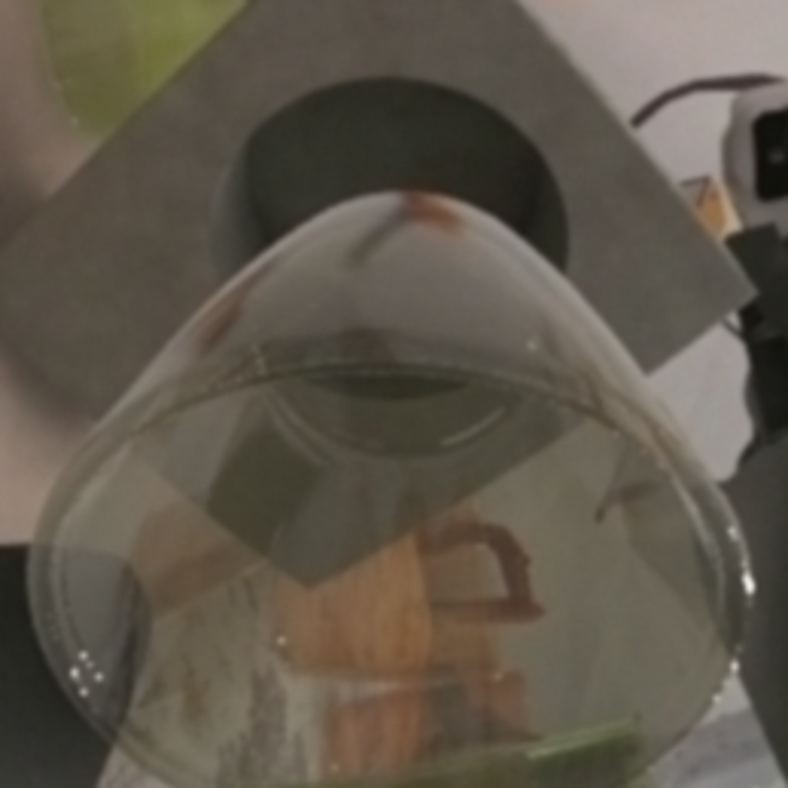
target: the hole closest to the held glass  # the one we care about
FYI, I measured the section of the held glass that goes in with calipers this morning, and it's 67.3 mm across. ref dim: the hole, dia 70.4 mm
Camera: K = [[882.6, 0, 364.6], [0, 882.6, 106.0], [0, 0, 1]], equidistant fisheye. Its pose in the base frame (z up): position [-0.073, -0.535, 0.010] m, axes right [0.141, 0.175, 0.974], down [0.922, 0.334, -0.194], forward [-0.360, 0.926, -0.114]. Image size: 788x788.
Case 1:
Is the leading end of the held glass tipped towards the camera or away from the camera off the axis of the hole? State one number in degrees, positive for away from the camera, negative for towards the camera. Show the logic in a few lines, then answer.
If it were straight, the held glass would be seen about 32° from end-on
It's seen about 26° from end-on
Its back end leans 32 - 26 = 6° towards the camera, so its leading end points away from the camera
=> 6

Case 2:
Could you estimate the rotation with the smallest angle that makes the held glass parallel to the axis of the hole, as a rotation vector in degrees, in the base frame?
[1, 1, 5]

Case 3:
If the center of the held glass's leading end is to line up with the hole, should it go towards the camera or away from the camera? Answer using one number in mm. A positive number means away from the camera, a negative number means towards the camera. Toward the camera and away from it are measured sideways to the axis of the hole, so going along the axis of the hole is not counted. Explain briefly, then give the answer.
Leading end at [404, 336], hole at [388, 253]
Gap along the axis ≈ 19.2 mm
Pushed straight in, it lands at [405, 285]
Its miss has a component of 31.0 px away from the camera
Scale that way ≈ 4.53 px/mm
Offset = 31.0 / 4.53 = 6.8 mm
=> -6.8

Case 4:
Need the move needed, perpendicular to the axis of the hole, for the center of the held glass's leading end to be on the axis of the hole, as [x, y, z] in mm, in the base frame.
[-6.0, -4.6, -1.9]

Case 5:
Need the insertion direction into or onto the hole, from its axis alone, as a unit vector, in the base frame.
[-0.60, 0.80, 0.00]
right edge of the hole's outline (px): [567, 259]
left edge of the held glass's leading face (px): [252, 326]
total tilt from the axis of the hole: 6°
